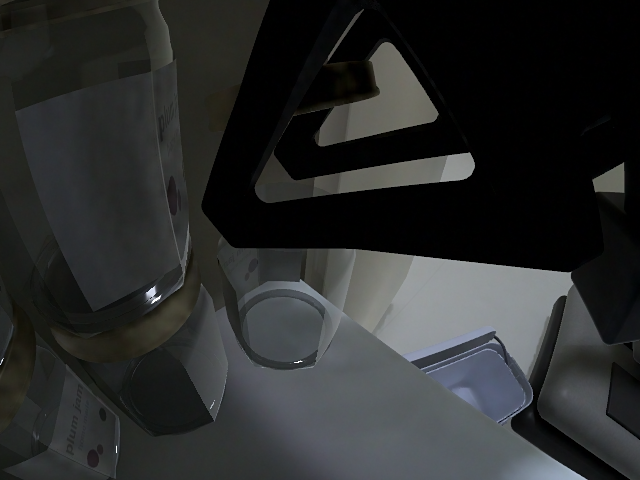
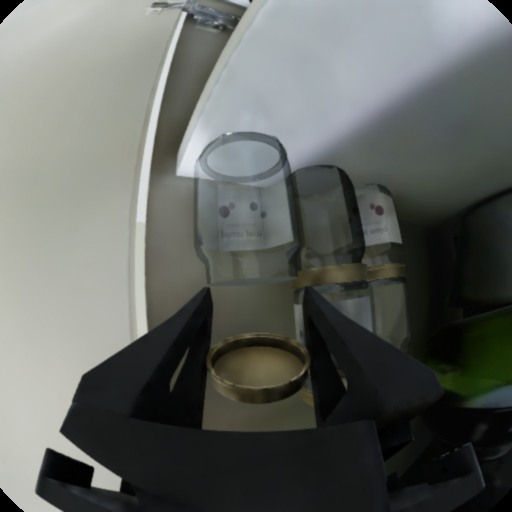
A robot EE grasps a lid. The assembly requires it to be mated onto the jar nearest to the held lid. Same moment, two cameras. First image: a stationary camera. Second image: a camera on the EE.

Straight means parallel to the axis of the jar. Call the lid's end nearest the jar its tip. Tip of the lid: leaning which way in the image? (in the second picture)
Right
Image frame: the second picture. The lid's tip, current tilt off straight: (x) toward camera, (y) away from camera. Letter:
x
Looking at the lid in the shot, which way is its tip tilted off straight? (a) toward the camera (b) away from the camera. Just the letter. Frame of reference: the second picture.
a
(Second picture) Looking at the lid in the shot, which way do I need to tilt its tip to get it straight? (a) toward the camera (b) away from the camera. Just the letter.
b
